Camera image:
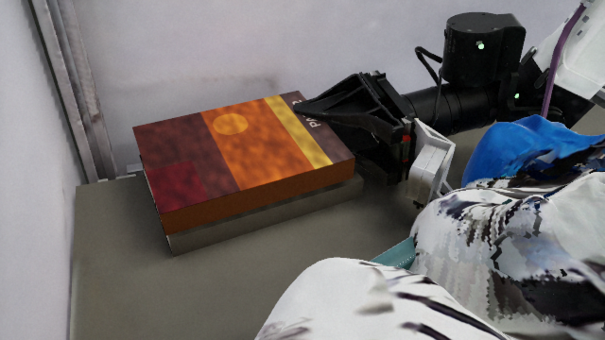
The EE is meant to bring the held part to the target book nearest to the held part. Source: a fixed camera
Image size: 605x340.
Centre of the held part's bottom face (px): (243,162)
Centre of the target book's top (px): (250,167)
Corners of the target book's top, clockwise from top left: (138,154), (307,116), (365,180), (169,240)
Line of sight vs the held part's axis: 49°
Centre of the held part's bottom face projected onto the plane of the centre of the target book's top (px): (243,168)
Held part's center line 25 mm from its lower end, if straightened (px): (242,143)
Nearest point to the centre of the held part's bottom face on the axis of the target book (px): (250,162)
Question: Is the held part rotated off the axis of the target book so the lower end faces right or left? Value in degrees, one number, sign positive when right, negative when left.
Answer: 2
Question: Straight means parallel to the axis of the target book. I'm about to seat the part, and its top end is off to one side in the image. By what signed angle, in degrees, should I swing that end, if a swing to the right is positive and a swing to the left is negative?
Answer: 2°
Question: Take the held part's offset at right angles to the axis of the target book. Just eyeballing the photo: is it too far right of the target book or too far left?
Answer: It's too far left.
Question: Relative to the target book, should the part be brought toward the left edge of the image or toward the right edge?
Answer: It should be brought toward the right edge.
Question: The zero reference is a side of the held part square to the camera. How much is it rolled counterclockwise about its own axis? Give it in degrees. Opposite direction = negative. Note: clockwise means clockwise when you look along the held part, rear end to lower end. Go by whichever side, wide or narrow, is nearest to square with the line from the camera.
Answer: 17
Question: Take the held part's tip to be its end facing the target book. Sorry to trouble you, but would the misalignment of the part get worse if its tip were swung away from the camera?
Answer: Yes
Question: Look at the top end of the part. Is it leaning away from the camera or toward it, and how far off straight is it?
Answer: Toward the camera, 2 degrees
